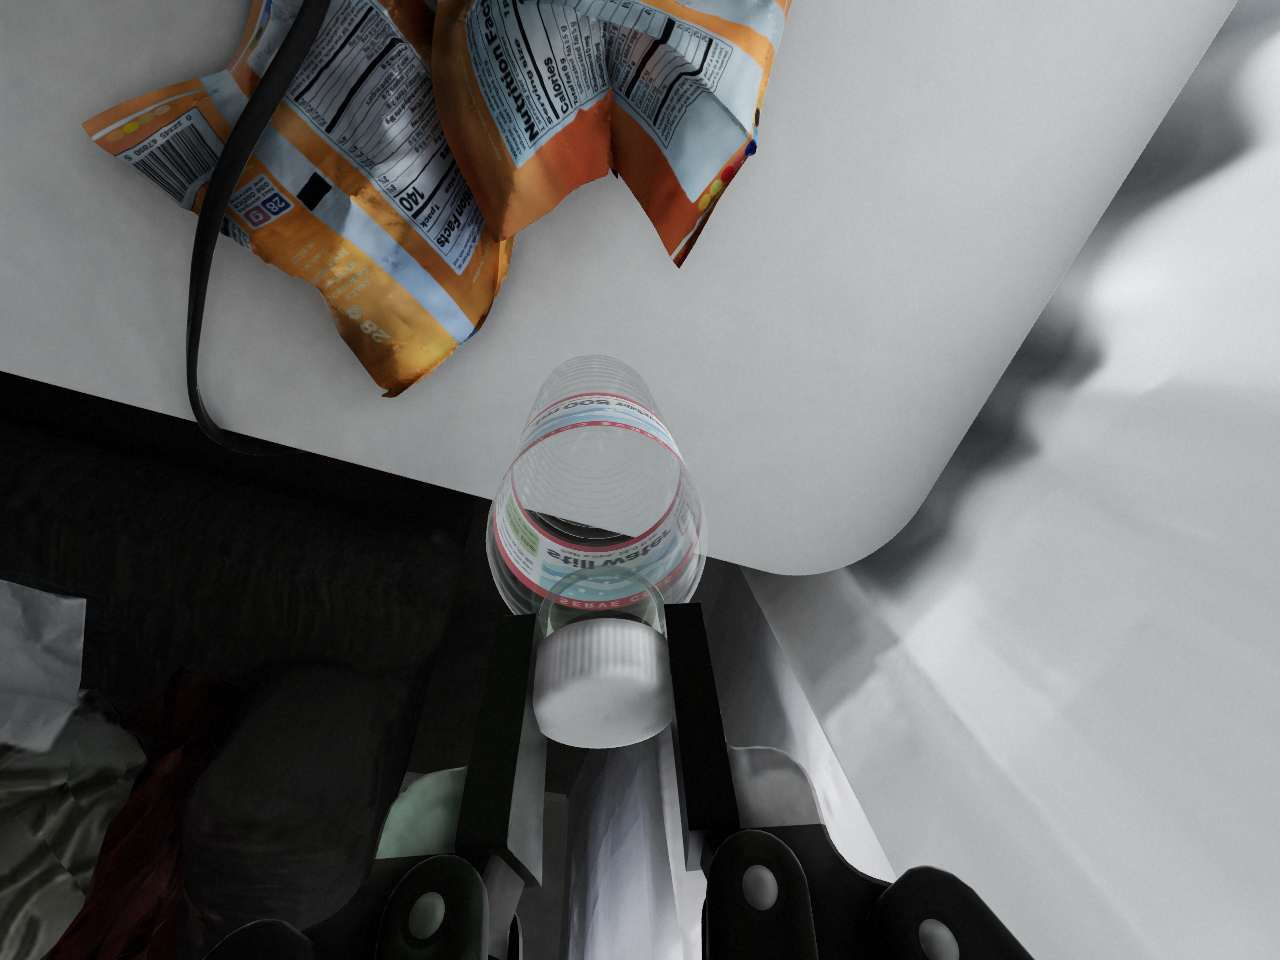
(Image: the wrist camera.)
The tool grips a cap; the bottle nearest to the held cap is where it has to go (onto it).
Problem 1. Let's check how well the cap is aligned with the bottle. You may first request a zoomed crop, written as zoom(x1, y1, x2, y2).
zoom(460, 480, 750, 770)
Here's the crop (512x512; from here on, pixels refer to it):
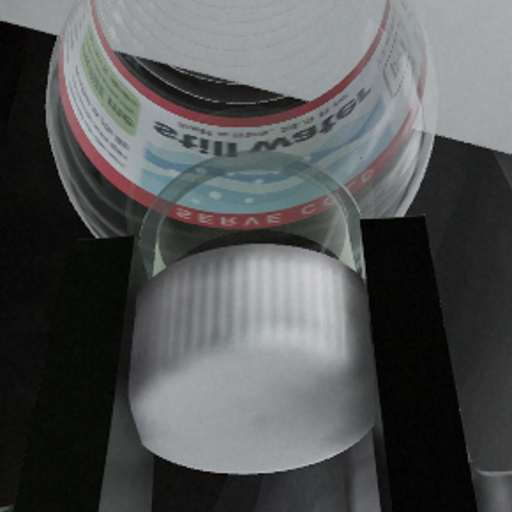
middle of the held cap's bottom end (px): (254, 319)
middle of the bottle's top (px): (253, 252)
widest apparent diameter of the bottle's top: 227 px
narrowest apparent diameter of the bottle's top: 180 px
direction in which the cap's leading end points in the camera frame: [-0.07, -0.62, 0.78]
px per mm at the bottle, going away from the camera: 6.5
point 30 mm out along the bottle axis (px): (263, 467)
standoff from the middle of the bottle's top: 11 mm
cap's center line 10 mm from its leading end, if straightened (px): (257, 391)
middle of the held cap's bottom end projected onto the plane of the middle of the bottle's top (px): (251, 251)
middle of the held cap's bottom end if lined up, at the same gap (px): (256, 320)
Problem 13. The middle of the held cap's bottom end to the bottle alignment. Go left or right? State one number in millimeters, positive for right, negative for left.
0
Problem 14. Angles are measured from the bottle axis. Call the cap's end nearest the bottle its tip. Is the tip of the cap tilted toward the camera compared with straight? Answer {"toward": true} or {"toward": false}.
{"toward": true}
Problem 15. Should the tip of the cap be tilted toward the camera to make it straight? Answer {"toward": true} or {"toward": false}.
{"toward": false}
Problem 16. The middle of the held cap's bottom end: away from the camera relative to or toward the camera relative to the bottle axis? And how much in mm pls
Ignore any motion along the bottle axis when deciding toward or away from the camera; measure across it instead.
0 mm
